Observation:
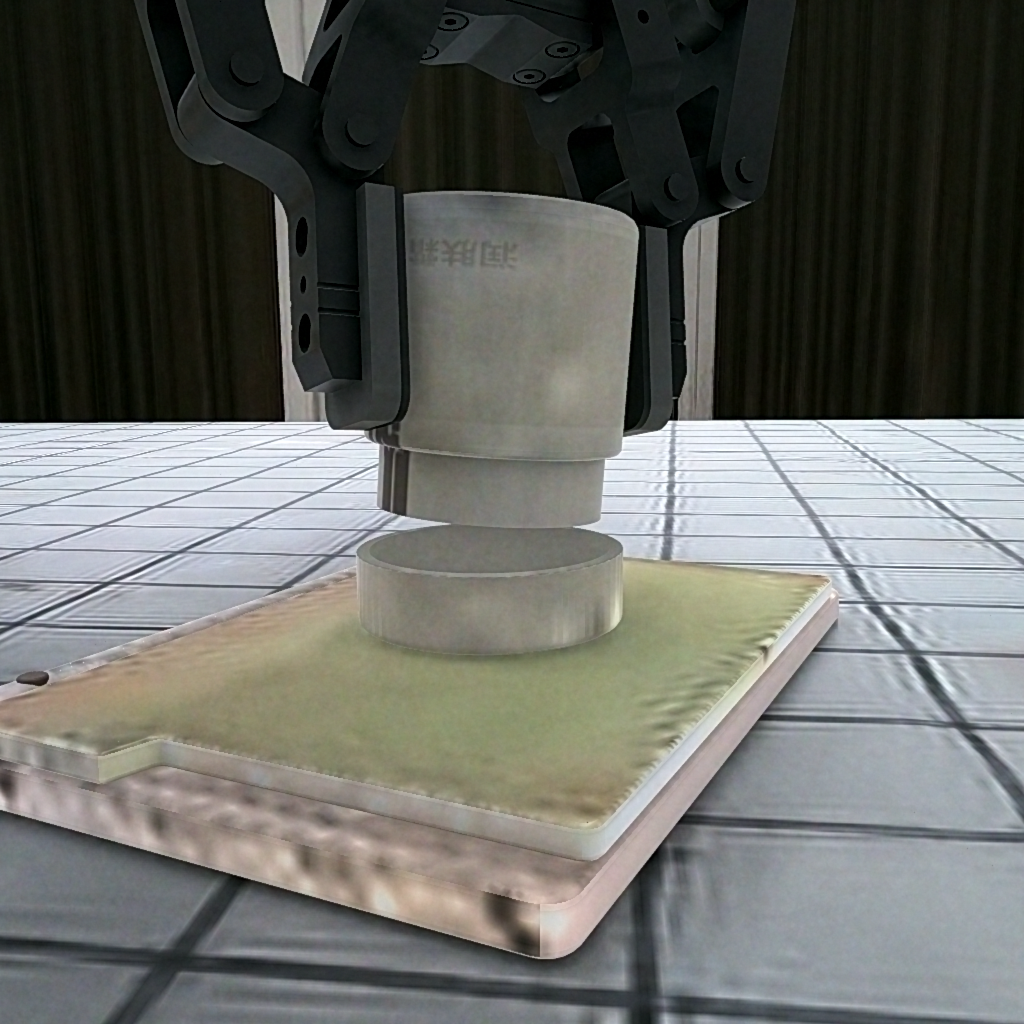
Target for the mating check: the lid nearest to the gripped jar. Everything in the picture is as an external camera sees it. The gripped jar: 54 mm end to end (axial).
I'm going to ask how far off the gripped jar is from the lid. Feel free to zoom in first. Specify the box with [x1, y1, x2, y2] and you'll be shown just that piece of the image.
[180, 190, 770, 780]
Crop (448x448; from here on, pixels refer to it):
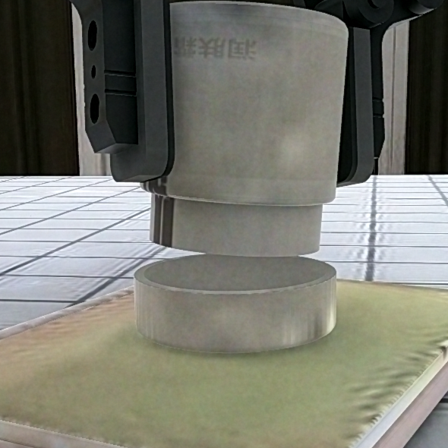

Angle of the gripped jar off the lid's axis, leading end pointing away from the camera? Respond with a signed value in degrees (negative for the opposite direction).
-1.7

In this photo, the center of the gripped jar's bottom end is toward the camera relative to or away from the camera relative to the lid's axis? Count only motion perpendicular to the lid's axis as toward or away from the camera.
Away
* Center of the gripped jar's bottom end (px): [234, 242]
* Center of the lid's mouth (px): [235, 270]
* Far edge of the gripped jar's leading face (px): [234, 232]
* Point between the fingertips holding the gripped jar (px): [245, 161]
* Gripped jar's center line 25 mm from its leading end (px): [241, 140]
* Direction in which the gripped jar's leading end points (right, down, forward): [-0.06, 0.99, 0.14]
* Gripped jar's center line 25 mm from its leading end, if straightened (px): [232, 140]
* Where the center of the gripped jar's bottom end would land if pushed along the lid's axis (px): [234, 260]
